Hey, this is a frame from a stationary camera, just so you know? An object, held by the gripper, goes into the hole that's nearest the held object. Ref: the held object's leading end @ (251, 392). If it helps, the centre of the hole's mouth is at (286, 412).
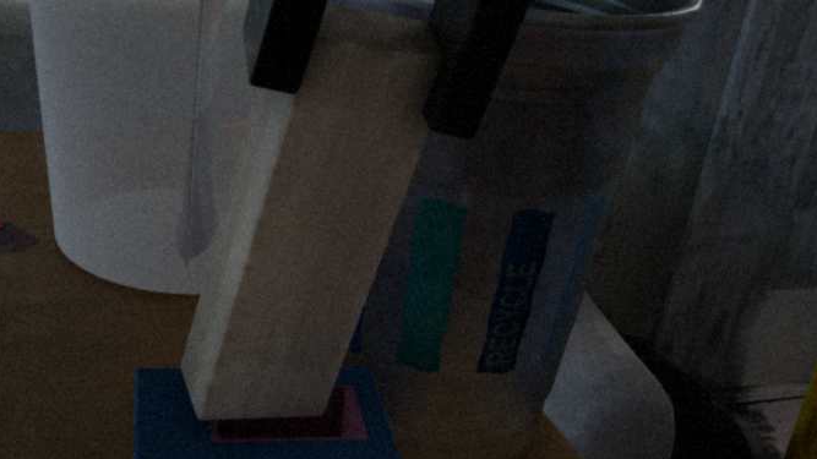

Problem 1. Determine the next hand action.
Swing the object's top 10.2° left and 5.8° to the far side, pivoting on its leading end. Twist it 11.8° clockwise, as seen from its top. Move the object 6.8 mm right. Then slide it straight in.
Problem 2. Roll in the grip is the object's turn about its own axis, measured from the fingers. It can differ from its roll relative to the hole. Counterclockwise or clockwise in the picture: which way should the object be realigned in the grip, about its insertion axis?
clockwise
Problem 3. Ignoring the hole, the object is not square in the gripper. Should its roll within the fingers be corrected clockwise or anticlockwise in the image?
Clockwise
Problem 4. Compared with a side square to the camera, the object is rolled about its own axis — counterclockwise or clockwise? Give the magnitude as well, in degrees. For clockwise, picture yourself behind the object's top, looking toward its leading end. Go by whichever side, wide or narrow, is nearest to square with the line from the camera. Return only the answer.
27.2° counterclockwise
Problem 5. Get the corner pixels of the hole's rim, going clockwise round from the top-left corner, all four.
(214, 388), (346, 387), (360, 436), (218, 439)
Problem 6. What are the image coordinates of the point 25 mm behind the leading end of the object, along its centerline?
(285, 286)
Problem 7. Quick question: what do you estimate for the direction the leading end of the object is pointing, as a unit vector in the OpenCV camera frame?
[-0.32, 0.81, 0.50]
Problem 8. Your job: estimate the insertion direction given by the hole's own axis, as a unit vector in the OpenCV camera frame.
[-0.14, 0.89, 0.44]
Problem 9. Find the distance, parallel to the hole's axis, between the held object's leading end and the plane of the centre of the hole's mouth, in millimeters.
4.0 mm
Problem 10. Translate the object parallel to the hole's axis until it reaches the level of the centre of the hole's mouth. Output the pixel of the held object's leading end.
(250, 410)
